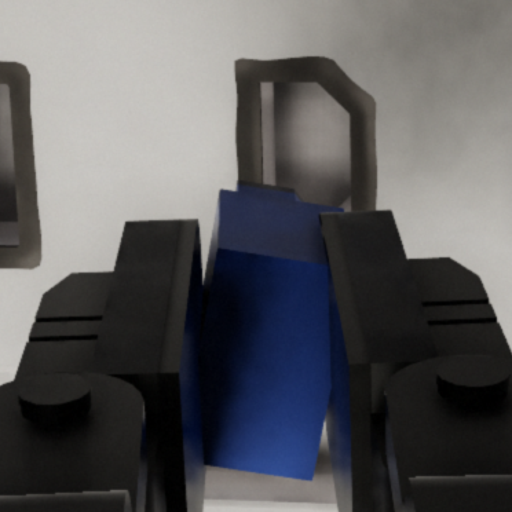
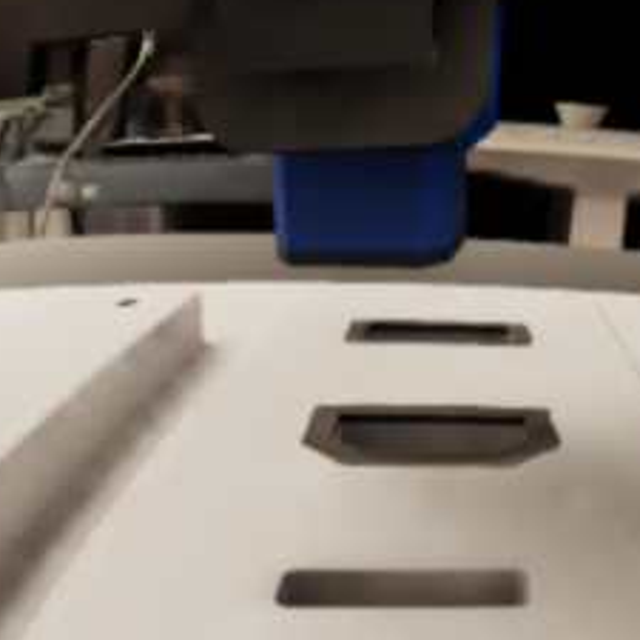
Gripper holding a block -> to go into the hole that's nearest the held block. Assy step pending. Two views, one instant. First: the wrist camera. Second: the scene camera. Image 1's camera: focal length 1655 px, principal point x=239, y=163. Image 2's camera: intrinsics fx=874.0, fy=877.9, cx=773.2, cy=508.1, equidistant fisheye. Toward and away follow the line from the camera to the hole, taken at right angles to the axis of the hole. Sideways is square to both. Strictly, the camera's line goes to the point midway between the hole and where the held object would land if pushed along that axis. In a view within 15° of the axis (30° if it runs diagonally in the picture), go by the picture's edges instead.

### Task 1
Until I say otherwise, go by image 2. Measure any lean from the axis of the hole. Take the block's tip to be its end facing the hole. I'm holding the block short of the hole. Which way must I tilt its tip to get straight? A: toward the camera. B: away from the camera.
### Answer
A
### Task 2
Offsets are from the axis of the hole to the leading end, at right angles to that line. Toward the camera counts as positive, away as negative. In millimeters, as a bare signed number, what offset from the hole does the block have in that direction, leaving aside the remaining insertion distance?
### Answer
-3.3
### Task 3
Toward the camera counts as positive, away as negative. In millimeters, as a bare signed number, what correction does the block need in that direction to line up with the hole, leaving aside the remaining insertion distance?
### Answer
3.3
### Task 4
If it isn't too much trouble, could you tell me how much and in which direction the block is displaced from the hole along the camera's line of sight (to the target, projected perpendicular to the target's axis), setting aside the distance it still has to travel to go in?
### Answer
3.3 mm away from the camera
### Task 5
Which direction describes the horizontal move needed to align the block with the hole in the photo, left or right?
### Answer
Right
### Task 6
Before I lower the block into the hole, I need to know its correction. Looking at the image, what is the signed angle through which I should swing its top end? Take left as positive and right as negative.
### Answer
-4.5°
